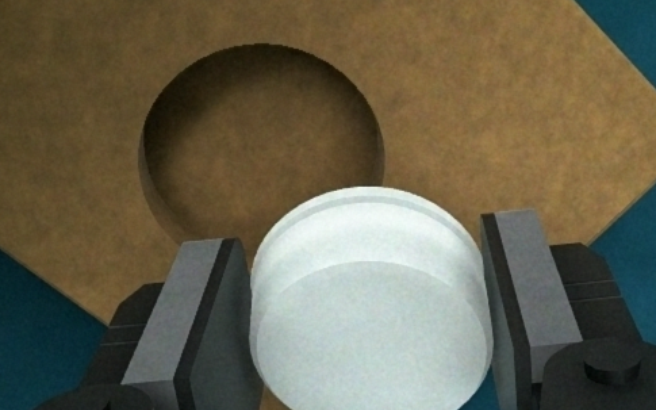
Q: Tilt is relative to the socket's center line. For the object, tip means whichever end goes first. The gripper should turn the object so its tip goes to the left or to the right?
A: So the tip goes to the left.
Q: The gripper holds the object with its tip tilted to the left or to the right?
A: The tip is tilted to the right.
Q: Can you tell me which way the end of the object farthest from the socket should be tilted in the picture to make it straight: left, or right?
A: Right
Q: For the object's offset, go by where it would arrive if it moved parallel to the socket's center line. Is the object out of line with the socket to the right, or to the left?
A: right
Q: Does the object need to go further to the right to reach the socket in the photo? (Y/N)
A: N
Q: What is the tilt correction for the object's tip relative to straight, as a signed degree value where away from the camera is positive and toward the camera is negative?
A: +9°
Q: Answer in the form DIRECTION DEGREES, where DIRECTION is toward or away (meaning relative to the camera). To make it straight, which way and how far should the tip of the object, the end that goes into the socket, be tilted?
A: away 9
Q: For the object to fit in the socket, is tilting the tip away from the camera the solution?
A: Yes
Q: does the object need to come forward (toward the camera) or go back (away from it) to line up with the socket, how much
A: forward, 11 mm
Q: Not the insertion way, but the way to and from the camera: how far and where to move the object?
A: 11 mm closer to the camera
